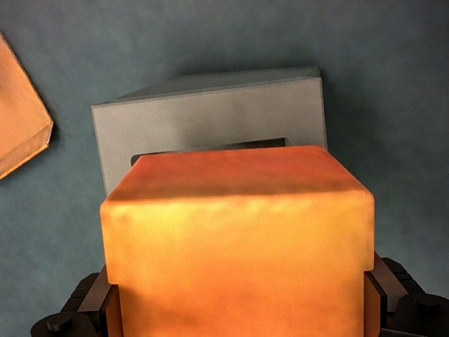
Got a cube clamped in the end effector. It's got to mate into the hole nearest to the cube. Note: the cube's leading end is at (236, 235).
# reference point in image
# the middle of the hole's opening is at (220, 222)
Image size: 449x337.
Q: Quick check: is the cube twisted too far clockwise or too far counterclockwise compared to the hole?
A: clockwise
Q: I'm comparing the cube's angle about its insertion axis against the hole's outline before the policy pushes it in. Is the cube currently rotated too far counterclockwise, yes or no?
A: No.
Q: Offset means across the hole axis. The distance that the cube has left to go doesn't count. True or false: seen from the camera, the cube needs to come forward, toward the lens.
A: False
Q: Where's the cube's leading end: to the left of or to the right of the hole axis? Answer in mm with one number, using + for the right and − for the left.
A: 6.7
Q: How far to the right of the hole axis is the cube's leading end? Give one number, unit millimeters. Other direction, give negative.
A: 6.7
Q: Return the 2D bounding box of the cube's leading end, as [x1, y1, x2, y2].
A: [139, 143, 326, 319]
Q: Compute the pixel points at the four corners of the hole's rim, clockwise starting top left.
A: (129, 155), (291, 136), (305, 285), (153, 302)
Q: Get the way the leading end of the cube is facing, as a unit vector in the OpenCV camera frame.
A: [0.00, -0.21, 0.98]
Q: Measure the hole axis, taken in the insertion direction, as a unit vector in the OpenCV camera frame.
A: [0.00, -0.20, 0.98]
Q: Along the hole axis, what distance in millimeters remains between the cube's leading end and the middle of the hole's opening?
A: 31.2 mm
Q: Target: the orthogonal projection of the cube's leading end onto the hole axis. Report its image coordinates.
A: (219, 246)
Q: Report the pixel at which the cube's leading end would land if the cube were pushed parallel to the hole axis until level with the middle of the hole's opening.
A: (234, 212)
